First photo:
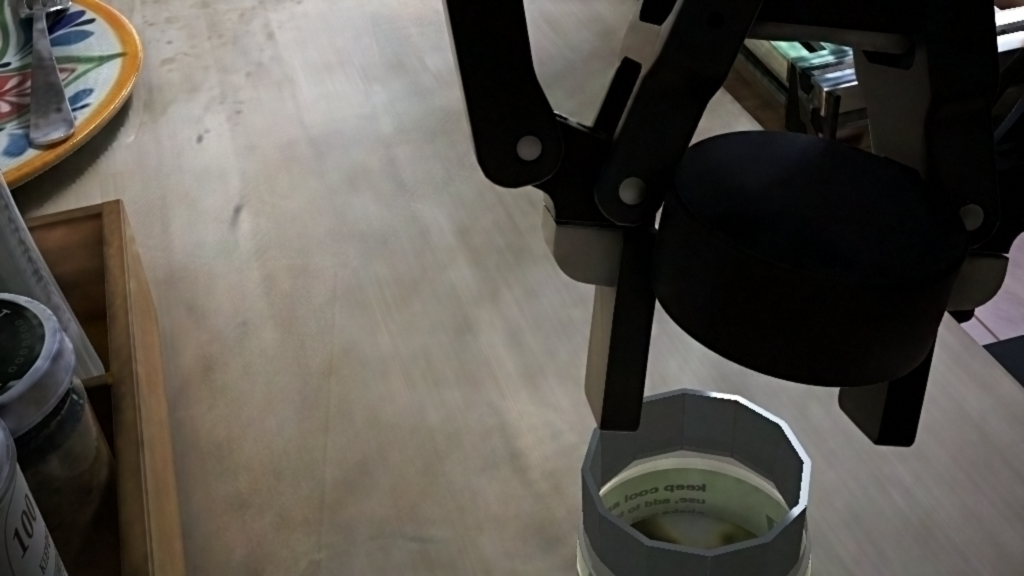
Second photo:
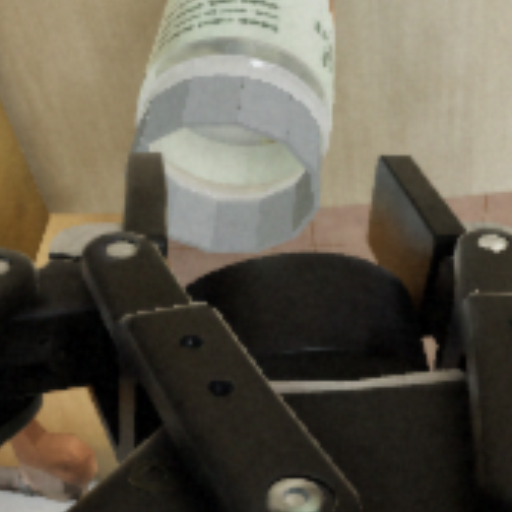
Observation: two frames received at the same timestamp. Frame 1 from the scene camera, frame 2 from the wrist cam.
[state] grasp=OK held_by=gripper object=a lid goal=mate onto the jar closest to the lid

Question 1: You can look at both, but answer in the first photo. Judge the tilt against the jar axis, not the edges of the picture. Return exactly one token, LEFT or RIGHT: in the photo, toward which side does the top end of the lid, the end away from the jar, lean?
RIGHT
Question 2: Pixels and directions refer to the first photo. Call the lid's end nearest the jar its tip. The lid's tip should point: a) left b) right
b
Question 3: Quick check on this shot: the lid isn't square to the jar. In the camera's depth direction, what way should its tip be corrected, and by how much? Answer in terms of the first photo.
Away from the camera, 4°
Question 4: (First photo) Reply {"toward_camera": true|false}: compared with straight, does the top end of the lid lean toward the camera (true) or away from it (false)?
{"toward_camera": false}
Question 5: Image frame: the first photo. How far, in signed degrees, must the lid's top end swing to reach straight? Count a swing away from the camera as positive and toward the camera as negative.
-4°
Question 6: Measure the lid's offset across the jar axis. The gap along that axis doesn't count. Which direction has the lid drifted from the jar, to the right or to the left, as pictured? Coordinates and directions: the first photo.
It has drifted to the right.
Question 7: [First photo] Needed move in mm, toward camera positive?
6.7 mm
